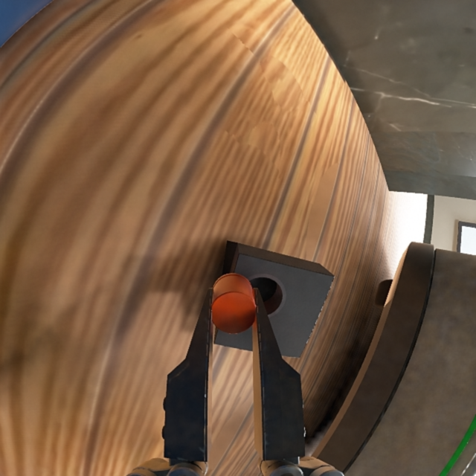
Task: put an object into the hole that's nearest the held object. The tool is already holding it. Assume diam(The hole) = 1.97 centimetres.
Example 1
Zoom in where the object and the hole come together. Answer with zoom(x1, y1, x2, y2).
zoom(170, 220, 330, 380)
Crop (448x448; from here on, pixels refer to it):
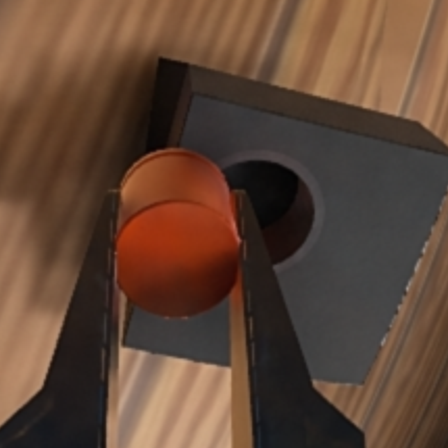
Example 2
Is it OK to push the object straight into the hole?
Not yet. Swing the object's back end 5 deg to the far side, pivoting on its leading end. Move the object 12.2 mm right and 5.2 mm to the far side. Then guide it straight in.
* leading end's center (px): (174, 201)
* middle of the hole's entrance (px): (254, 217)
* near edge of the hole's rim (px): (247, 160)
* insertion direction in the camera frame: [-0.02, -0.18, 0.98]
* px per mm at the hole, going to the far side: 5.6
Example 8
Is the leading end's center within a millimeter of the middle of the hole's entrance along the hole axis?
yes
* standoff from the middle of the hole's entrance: 0.8 mm
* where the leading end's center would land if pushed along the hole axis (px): (174, 199)
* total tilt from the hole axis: 5 deg
